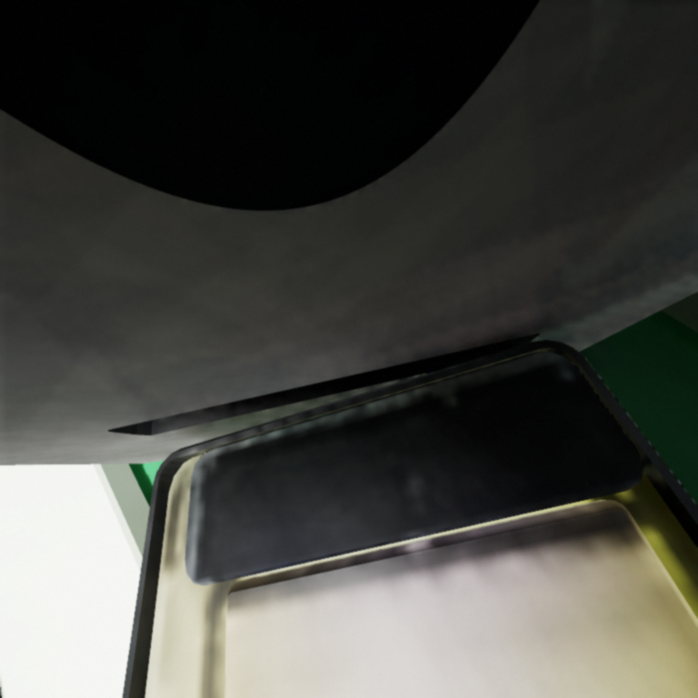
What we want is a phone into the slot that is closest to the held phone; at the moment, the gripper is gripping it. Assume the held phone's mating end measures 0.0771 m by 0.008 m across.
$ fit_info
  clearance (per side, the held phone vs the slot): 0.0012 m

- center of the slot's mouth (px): [332, 387]
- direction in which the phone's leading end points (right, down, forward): [-0.21, -0.84, 0.50]
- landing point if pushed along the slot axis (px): [341, 385]
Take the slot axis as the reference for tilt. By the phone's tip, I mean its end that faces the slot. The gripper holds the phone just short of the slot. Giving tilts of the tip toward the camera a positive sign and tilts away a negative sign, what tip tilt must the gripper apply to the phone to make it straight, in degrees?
+7.4°
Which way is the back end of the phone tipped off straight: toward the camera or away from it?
The back end is tipped toward the camera.
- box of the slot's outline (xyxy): [103, 332, 543, 436]
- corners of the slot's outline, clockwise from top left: [103, 431], [543, 332], [513, 353], [148, 436]
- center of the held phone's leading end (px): [346, 404]
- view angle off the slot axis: 74.5 degrees
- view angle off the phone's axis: 71.1 degrees
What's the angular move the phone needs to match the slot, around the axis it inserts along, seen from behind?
10.9 degrees clockwise
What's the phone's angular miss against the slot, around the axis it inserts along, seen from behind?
10.9 degrees counterclockwise
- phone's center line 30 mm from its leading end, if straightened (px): [388, 605]
